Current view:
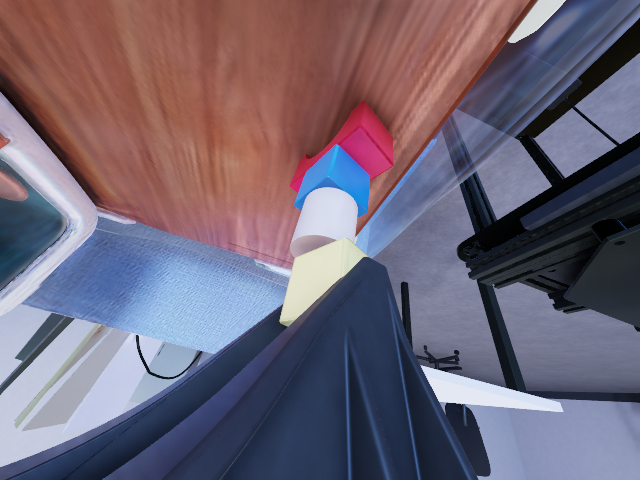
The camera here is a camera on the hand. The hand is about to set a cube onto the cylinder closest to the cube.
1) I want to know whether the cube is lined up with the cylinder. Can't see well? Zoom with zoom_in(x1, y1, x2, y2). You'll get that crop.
zoom_in(260, 160, 430, 330)
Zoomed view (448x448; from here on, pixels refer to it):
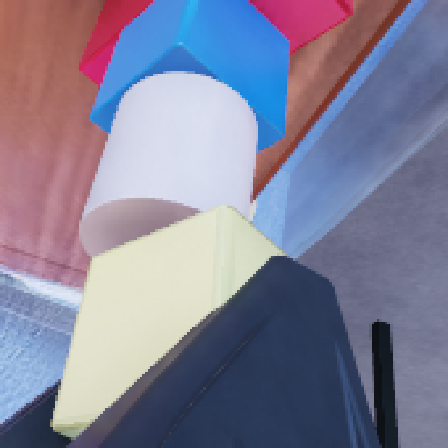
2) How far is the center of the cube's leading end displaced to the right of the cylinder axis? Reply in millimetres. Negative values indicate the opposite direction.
9
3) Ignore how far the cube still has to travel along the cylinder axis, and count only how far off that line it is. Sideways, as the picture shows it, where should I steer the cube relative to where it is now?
Further left
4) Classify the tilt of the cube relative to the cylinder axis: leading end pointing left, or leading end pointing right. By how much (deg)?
3 degrees left
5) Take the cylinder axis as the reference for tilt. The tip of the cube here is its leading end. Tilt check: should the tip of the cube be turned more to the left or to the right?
right
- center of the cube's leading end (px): (212, 276)
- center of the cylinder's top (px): (160, 250)
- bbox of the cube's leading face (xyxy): [87, 196, 339, 332]
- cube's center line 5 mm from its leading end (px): (210, 303)
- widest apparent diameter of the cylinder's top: 169 px
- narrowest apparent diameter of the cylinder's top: 92 px
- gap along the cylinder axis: 3 mm
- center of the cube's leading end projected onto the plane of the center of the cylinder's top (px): (215, 259)
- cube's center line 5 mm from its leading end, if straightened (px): (208, 303)
